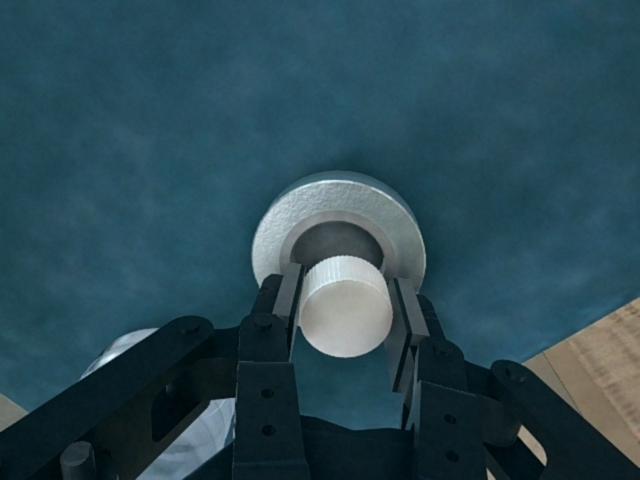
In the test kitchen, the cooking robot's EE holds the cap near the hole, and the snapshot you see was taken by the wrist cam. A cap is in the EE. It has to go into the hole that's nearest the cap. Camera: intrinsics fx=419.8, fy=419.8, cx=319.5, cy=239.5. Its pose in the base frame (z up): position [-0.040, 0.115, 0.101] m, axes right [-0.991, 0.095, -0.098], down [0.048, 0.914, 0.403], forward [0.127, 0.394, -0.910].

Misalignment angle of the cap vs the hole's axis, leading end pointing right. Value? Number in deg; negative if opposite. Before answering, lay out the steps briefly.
Leading end at (343, 294)
10 mm back along its center line: (345, 308)
If it were straight, that would be at (342, 309)
The difference has a component of 2.8 px right
At about 2.84 px/mm, that's 2.8 / 2.84 = 1.0 mm
Its tail end leans asin(1.0 / 10) = 6° that way, so its leading end points left
Answer: -6

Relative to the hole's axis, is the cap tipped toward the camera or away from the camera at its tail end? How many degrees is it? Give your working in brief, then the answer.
If it were straight, the cap would be seen about 31° from end-on
It's seen about 30° from end-on
Its tail end leans 31 - 30 = 1° toward the camera, so its leading end points away from the camera
Answer: toward, 1°

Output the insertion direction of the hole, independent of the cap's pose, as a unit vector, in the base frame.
[0.00, 0.00, -1.00]

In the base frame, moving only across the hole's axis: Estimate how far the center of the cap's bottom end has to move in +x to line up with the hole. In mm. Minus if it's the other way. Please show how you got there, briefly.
Move right ≈ -3.7 mm, along [-0.99, 0.17, 0.00]
Move away from the camera ≈ -8.9 mm, along [0.17, 0.99, 0.00]
x: -3.7 × -0.99 + -8.9 × 0.17 = 2.2 mm
Answer: 2.2

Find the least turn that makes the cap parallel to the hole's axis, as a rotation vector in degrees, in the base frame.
[-1, 6, 0]

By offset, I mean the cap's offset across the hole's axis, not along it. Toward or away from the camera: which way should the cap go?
Toward the camera

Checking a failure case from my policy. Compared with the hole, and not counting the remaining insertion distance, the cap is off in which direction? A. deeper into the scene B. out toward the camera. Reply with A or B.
A

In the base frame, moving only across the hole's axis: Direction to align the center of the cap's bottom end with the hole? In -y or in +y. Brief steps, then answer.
Move right ≈ -3.7 mm, along [-0.99, 0.17, 0.00]
Move away from the camera ≈ -8.9 mm, along [0.17, 0.99, 0.00]
y: -3.7 × 0.17 + -8.9 × 0.99 = -9.4 mm
Answer: -y
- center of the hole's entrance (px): (336, 265)
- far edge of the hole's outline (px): (332, 305)
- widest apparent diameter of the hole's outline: 95 px
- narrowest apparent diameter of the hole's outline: 84 px
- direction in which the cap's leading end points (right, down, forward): [0.00, -0.38, 0.93]
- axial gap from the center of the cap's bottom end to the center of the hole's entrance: 6.0 mm
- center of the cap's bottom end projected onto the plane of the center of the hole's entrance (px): (344, 286)
